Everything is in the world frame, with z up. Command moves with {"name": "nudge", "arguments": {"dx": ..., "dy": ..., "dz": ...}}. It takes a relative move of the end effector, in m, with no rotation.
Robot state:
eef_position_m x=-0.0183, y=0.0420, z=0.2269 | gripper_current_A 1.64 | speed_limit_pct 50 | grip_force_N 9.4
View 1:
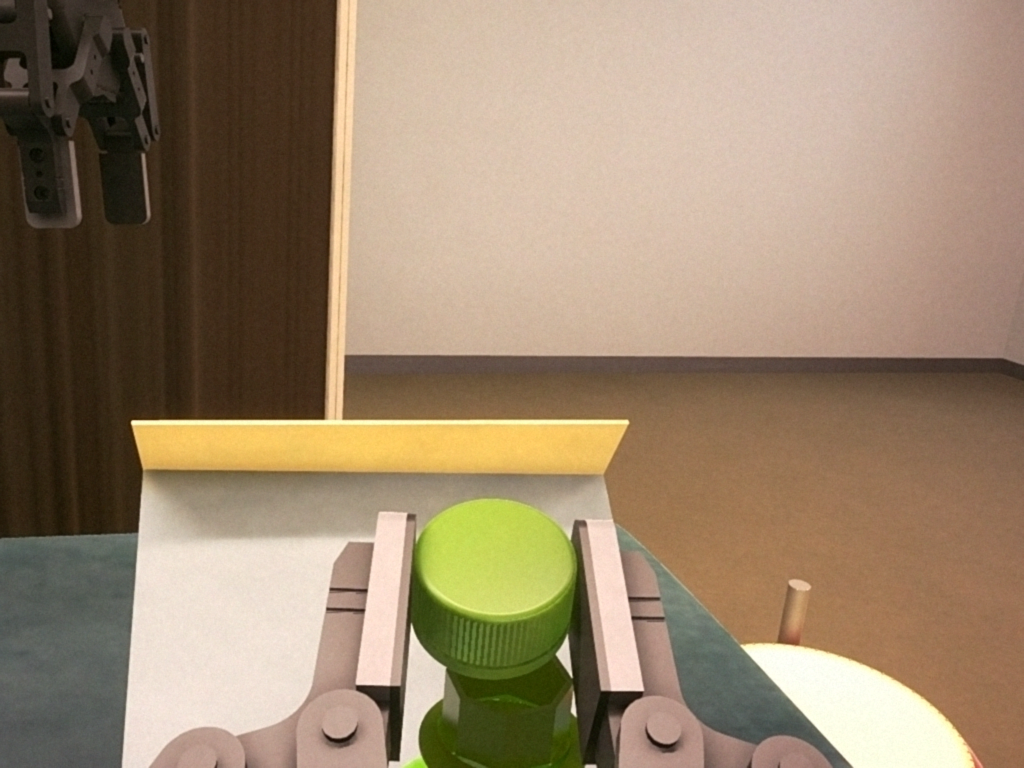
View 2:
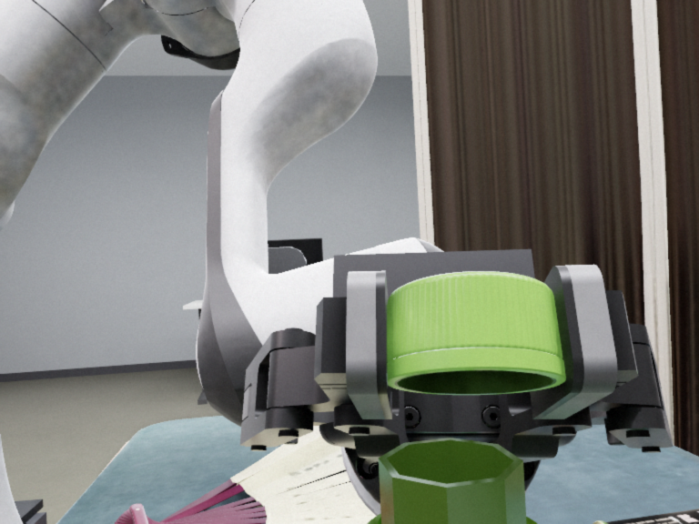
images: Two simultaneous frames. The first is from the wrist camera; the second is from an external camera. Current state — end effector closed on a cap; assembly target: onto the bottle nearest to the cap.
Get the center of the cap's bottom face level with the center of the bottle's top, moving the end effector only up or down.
{"name": "nudge", "arguments": {"dx": 0.0000, "dy": 0.0000, "dz": -0.0133}}
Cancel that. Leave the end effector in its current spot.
{"name": "nudge", "arguments": {"dx": 0.0000, "dy": 0.0000, "dz": 0.0000}}
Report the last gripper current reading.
1.64 A
